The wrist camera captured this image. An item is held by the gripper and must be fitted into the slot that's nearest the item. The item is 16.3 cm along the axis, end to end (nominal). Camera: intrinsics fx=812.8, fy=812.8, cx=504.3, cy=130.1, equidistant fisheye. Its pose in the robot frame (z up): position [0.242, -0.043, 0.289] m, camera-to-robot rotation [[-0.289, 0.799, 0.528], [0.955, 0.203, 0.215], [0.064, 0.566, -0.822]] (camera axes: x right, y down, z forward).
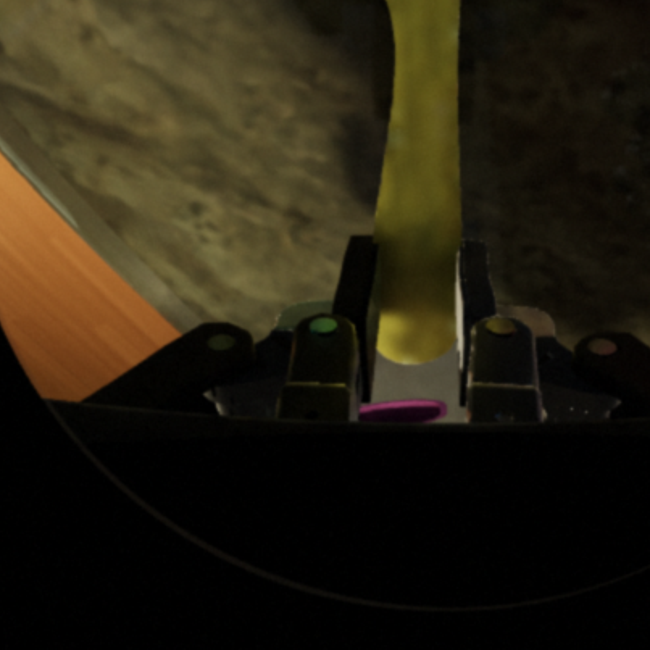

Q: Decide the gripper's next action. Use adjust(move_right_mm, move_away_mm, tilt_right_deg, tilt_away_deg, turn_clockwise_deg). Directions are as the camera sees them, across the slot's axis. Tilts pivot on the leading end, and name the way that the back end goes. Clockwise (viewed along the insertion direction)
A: adjust(-9.0, 6.4, -7, -4, 0)
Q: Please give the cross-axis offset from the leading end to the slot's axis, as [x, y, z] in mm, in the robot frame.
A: [3.3, -9.5, -4.6]
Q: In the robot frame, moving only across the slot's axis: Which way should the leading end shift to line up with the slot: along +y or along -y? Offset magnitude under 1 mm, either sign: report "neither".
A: -y
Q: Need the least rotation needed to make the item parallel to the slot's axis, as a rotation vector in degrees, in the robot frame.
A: [-2, 5, 6]
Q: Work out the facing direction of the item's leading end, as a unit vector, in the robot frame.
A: [0.97, 0.23, 0.09]
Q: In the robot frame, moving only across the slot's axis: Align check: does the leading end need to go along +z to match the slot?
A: No
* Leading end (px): [414, 362]
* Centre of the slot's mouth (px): [393, 414]
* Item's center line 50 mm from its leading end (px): [411, 203]
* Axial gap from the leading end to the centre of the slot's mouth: 29.3 mm
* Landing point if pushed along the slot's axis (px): [427, 425]
